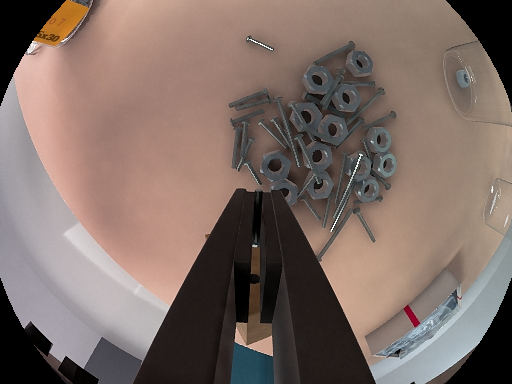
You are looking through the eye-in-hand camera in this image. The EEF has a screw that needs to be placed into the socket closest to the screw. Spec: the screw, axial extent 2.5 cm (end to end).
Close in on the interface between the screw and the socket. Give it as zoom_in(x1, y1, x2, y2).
zoom_in(160, 160, 320, 320)
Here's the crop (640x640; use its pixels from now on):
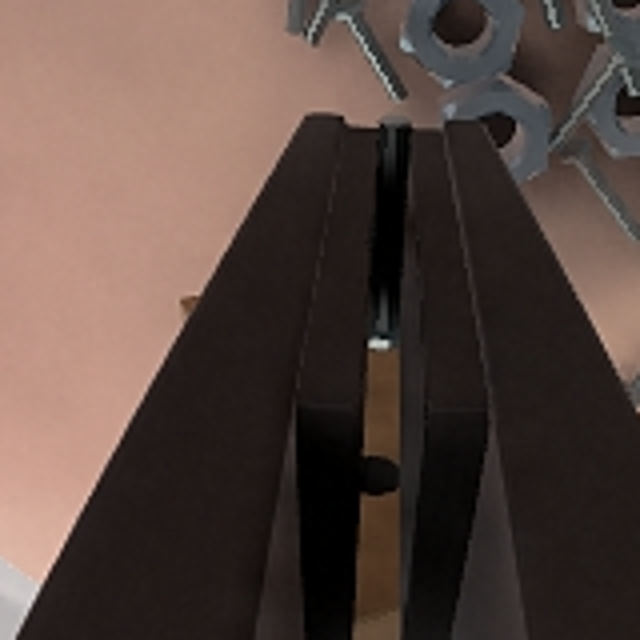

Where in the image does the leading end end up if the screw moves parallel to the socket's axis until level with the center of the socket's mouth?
[375, 487]

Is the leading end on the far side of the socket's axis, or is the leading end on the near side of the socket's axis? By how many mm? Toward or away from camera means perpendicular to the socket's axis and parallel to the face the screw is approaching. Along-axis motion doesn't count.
near side, 2.1 mm

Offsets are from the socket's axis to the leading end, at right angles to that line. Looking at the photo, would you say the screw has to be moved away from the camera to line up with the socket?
Yes

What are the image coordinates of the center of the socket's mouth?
[373, 475]

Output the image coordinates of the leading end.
[383, 343]

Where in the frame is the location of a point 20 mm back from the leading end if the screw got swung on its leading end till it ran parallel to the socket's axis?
[391, 167]

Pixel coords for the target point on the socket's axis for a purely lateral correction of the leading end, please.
[380, 332]

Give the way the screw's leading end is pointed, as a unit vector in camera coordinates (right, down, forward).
[-0.04, 0.96, 0.29]

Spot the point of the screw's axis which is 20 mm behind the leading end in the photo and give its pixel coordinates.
[392, 165]

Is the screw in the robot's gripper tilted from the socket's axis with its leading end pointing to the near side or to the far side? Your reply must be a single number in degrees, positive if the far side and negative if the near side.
-1.3

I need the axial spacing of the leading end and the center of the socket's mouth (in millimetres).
21.7 mm

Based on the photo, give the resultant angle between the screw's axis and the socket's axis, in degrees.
1.3 deg

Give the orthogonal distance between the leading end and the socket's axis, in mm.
2.1 mm
